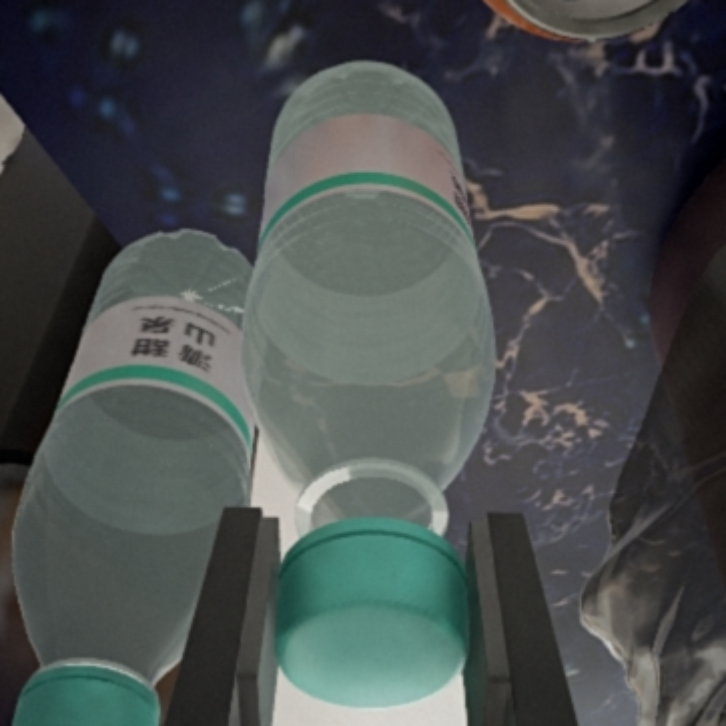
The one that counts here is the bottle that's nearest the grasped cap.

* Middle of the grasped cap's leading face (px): [372, 580]
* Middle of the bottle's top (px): [371, 521]
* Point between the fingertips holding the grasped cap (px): [372, 574]
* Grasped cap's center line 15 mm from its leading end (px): [371, 651]
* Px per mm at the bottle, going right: 4.8
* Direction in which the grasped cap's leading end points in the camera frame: [-0.02, -0.68, 0.74]
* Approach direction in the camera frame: [-0.04, -0.64, 0.77]
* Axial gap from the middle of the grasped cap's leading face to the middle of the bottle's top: 28.2 mm
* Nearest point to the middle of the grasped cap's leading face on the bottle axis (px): [373, 629]
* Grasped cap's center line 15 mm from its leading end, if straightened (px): [373, 648]
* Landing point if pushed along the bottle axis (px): [370, 473]
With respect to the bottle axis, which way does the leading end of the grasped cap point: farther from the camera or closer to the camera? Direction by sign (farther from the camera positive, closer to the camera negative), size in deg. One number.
-3
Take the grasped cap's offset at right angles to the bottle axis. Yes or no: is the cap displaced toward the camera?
Yes
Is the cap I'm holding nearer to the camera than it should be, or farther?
It's nearer than it should be.
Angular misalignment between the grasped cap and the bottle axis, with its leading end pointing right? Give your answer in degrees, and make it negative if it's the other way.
1
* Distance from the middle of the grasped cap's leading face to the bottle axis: 13.7 mm
